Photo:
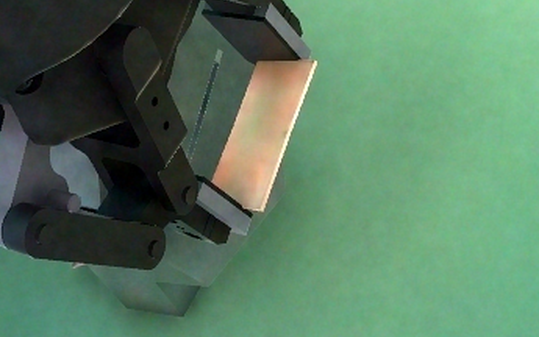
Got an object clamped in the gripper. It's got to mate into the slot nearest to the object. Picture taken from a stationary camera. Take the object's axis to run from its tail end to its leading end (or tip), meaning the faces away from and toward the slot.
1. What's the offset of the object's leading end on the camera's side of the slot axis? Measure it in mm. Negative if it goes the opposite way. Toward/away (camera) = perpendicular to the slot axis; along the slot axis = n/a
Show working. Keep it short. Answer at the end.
Leading end at [232, 129], slot at [197, 129]
Gap along the axis ≈ 19.0 mm
Pushed straight in, it lands at [188, 131]
Its miss has a component of 8.4 px nearer to the camera
Scale that way ≈ 1.99 px/mm
Offset = 8.4 / 1.99 = 4.2 mm
So: 4.2
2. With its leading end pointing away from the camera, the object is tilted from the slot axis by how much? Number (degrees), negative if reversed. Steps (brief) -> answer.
If it were straight, the object would be seen about 50° from end-on
It's seen about 43° from end-on
Its tail end leans 50 - 43 = 7° nearer to the camera, so its leading end points further from the camera
So: 7
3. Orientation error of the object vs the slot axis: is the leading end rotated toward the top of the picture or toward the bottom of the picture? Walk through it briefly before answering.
Leading end at [232, 129]
20 mm back along its center line: [276, 131]
If it were straight, that would be at [281, 127]
The difference has a component of 3.4 px toward the bottom of the picture
At about 3.22 px/mm, that's 3.4 / 3.22 = 1.1 mm
Its tail end leans asin(1.1 / 20) = 3° that way, so its leading end points toward the top of the picture
So: up
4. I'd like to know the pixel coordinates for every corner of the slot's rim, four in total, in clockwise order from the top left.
[215, 60], [219, 63], [178, 202], [173, 199]
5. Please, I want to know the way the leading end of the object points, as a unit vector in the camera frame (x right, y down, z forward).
[-0.58, 0.00, 0.82]
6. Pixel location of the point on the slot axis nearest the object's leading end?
[240, 127]
